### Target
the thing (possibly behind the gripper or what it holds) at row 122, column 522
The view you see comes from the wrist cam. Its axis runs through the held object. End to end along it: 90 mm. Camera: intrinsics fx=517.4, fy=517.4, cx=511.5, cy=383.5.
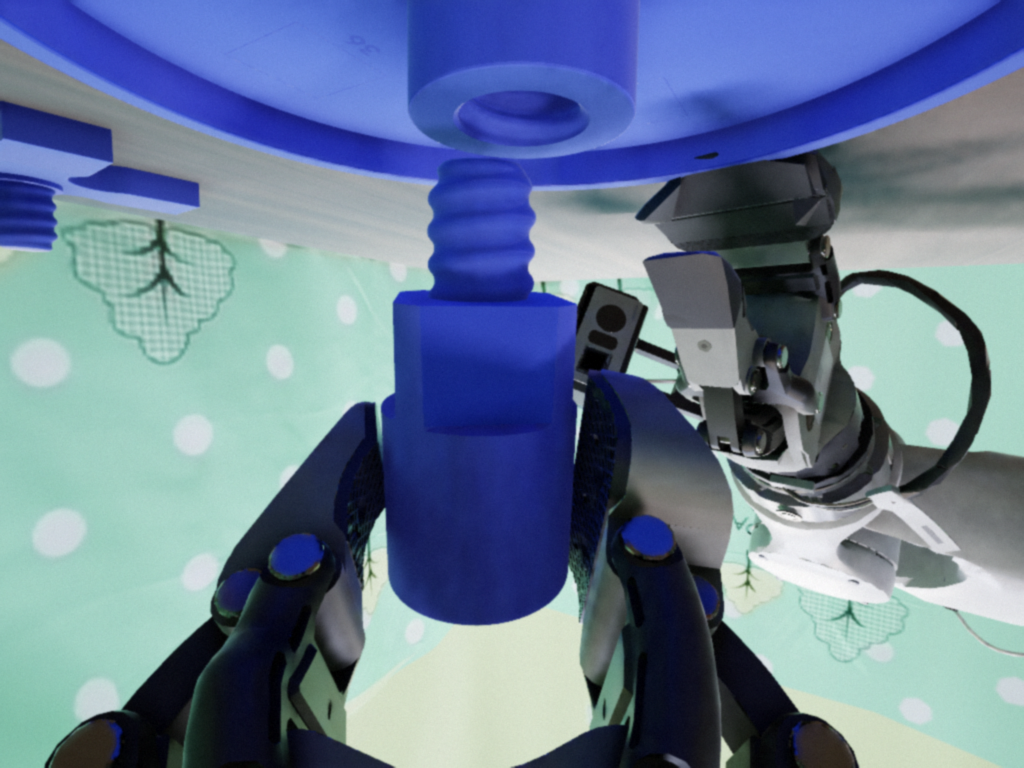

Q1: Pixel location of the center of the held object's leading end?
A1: (481, 164)

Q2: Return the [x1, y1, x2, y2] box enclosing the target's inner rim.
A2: [456, 92, 588, 146]

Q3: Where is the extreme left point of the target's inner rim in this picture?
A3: (455, 120)

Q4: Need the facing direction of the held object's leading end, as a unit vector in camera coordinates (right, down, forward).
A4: [0.02, -0.97, -0.25]

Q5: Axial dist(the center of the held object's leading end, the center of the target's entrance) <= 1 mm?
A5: No

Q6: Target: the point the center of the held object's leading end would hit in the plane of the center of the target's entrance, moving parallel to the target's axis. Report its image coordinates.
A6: (482, 124)

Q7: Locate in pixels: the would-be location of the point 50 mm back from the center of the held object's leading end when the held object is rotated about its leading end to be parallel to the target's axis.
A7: (479, 412)

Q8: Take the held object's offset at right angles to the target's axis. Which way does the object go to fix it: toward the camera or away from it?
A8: Toward the camera, 1.4 mm.

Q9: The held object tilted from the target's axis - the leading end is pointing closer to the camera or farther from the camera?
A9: Closer

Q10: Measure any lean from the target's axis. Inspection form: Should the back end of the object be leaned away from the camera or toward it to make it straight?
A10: The back end should be leaned 9° toward the camera.

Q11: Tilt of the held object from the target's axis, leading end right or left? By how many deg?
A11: 0 degrees
